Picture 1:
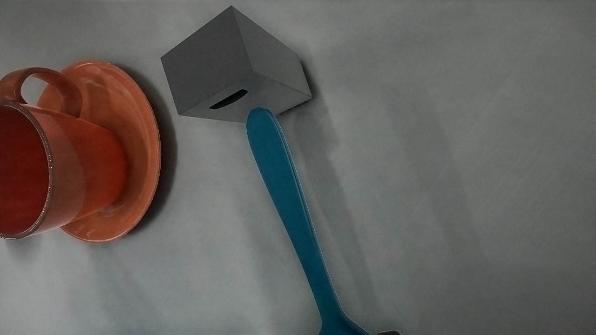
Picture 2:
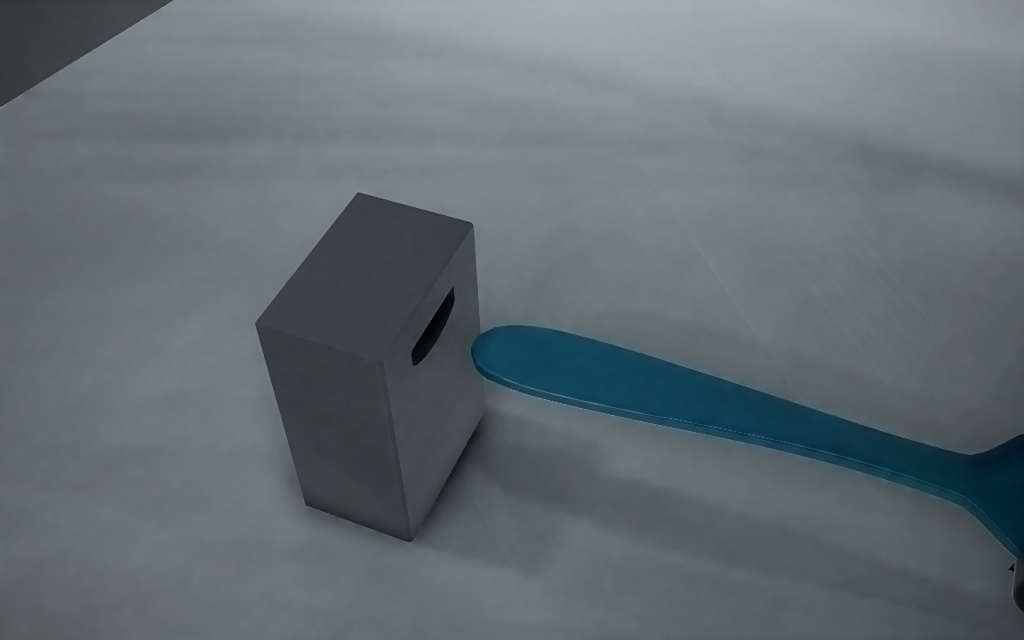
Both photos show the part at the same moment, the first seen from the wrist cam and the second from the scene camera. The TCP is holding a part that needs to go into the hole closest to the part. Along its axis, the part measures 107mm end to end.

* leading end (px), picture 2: [474, 346]
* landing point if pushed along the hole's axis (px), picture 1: [251, 97]
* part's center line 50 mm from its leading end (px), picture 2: [799, 441]
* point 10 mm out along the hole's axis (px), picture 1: [239, 129]
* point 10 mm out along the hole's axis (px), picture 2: [496, 348]
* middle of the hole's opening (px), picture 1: [229, 100]
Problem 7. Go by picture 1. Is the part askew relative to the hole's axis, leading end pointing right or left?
left
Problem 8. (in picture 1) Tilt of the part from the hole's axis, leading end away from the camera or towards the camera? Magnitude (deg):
towards, 0.9°
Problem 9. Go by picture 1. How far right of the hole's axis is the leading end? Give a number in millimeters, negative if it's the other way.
7.0
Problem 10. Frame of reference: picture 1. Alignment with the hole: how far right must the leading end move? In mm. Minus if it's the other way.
-7.0
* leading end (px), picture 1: [255, 109]
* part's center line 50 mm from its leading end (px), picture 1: [311, 248]
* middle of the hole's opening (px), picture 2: [434, 330]
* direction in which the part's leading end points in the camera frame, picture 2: [-0.94, -0.27, 0.22]
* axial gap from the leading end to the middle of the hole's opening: 4.2 mm
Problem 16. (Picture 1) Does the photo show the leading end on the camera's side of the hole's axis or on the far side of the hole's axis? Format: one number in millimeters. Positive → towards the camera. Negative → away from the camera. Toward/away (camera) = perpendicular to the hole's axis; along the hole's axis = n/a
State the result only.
-3.1
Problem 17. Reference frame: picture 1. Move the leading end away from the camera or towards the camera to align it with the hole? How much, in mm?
towards, 3.1 mm
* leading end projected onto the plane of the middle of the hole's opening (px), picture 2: [449, 338]
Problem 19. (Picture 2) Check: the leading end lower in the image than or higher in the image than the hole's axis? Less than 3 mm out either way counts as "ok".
ok
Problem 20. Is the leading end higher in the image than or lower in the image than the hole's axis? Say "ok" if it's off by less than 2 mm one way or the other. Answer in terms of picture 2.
ok
